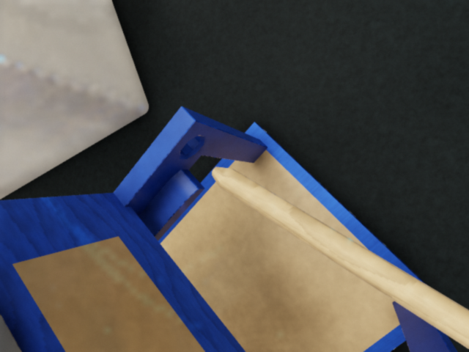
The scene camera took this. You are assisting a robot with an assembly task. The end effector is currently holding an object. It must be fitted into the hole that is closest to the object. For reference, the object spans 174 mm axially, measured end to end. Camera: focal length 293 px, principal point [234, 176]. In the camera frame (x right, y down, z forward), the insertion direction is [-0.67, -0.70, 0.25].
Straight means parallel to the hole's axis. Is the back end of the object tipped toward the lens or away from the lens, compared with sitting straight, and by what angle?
Toward the lens, 10°
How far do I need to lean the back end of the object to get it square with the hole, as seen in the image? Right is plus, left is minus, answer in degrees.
-13°
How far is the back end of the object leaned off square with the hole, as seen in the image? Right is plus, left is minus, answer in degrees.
13°
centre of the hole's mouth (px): [192, 147]
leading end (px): [214, 170]
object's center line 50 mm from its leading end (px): [339, 248]
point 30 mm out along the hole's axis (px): [246, 204]
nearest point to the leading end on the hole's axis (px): [214, 170]
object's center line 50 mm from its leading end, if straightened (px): [314, 276]
